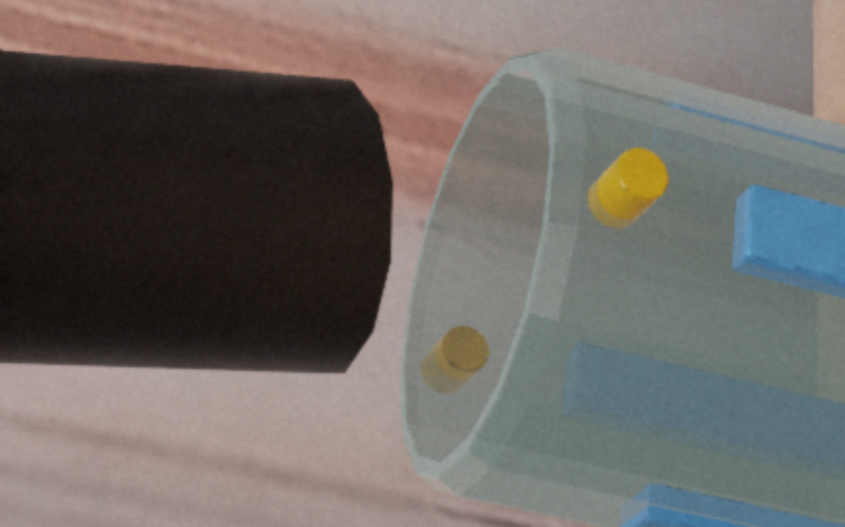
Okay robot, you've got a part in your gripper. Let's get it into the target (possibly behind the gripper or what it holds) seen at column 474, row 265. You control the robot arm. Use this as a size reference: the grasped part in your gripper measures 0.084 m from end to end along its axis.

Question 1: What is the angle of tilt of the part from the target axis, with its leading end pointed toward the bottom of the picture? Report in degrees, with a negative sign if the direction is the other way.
-10

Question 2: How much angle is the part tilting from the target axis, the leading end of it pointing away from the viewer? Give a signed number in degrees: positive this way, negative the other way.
9

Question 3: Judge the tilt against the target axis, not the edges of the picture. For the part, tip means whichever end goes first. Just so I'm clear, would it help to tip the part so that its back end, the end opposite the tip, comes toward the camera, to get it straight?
No

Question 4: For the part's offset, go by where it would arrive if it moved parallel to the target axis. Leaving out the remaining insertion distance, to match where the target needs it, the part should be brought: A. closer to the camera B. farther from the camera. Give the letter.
B

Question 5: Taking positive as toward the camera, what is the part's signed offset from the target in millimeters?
+3.6 mm
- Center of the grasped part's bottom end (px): (336, 228)
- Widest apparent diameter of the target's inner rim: 401 px
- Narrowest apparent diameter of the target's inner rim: 111 px
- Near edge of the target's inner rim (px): (532, 279)
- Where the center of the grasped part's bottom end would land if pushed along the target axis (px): (483, 264)
